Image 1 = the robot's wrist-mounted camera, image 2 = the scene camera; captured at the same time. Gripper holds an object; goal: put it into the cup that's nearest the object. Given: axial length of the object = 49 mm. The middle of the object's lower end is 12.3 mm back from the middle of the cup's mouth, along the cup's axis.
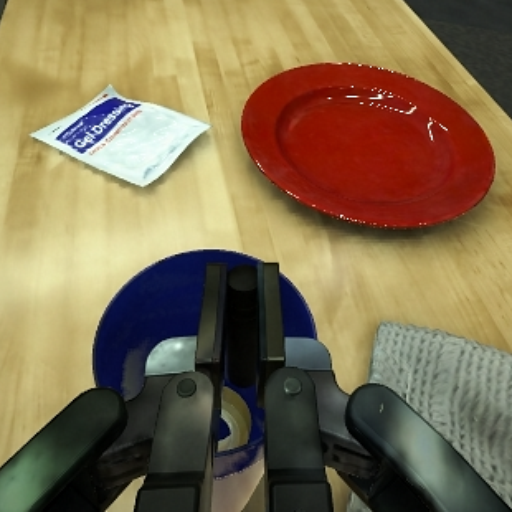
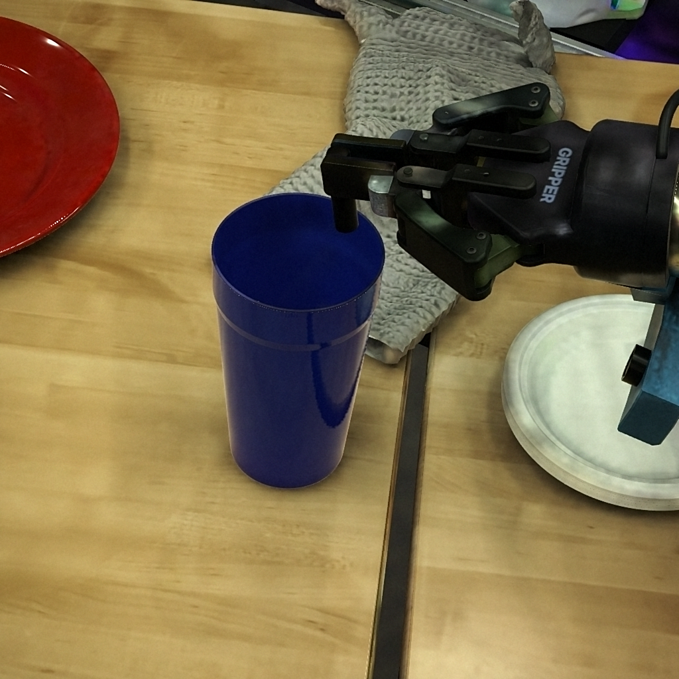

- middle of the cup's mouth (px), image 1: [209, 336]
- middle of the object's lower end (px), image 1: [244, 372]
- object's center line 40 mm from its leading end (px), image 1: [244, 295]
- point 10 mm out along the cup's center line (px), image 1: [209, 323]
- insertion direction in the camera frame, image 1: [-0.12, 0.75, 0.65]
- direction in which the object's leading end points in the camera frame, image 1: [-0.05, 0.83, 0.55]
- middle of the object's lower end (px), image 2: [346, 224]
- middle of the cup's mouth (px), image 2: [298, 249]
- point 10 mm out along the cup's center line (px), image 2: [299, 235]
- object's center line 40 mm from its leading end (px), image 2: [339, 164]
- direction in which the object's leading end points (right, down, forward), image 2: [0.09, 0.68, 0.73]
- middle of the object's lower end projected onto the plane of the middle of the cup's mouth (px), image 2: [345, 242]
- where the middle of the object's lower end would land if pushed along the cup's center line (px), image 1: [241, 388]

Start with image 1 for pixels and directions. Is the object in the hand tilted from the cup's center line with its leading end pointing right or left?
right

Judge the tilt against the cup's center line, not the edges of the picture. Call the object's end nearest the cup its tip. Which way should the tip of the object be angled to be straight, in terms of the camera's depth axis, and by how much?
Away from the camera, 8°

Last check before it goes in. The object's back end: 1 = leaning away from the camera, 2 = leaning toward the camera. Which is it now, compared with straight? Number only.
1

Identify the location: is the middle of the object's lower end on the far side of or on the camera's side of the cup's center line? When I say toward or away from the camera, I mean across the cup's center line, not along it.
camera's side

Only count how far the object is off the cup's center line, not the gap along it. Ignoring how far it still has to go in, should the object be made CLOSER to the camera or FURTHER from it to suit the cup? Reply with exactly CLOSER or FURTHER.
FURTHER

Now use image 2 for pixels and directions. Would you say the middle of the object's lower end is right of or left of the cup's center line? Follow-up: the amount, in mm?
right, 23 mm

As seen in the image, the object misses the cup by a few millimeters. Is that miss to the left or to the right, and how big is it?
To the right, 23 mm
